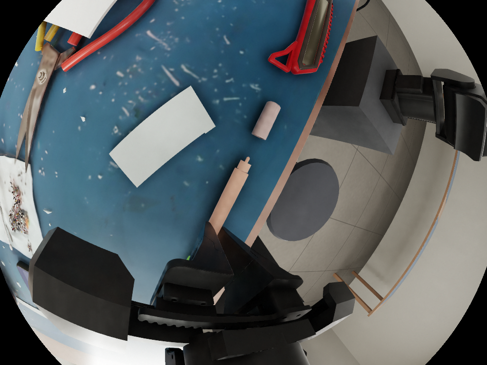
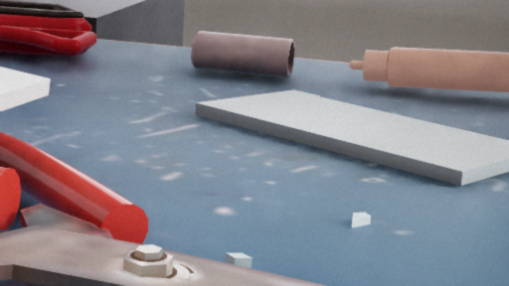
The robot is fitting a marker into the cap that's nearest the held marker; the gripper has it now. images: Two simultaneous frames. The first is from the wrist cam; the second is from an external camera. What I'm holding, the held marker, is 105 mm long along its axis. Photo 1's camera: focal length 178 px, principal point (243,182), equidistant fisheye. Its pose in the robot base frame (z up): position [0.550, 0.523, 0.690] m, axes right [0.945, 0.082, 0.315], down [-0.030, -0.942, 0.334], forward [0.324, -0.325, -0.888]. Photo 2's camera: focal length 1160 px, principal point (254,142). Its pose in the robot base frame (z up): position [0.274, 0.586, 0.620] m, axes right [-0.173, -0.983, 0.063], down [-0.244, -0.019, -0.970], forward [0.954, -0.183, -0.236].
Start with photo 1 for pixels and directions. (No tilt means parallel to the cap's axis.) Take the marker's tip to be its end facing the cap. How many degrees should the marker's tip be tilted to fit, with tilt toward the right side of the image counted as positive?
-2°
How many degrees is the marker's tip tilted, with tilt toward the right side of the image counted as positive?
2°
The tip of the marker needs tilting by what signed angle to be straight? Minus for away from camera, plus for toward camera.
+4°
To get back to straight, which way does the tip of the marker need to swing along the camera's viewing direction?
Toward the camera
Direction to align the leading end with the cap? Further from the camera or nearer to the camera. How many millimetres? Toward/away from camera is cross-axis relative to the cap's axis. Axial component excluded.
0 mm
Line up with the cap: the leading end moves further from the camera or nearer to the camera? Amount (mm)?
0 mm
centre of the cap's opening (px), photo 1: (258,136)
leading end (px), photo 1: (248,156)
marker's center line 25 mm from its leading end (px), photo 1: (234,185)
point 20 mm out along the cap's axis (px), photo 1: (247,160)
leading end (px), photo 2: (349,64)
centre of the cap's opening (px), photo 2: (291,58)
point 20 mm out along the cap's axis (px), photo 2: (358,65)
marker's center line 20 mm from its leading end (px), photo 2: (417,68)
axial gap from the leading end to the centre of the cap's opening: 17 mm
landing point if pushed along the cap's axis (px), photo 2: (291,58)
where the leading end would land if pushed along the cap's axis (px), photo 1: (258,136)
